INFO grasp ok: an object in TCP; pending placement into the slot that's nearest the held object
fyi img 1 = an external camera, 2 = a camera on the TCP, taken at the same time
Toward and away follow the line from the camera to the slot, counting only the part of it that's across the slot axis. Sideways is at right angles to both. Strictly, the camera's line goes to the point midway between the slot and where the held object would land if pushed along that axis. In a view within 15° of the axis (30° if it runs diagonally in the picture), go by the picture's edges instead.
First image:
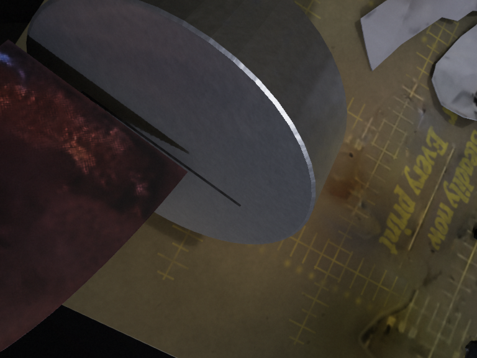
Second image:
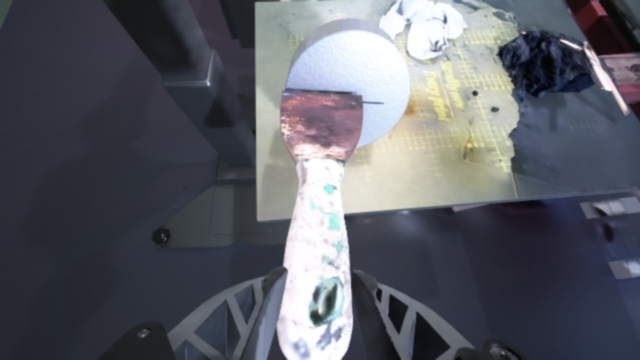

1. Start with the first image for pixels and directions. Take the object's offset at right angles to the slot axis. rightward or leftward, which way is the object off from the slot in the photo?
leftward
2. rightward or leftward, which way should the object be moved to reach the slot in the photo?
rightward
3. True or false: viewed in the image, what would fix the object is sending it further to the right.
True
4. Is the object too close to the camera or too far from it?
Too close
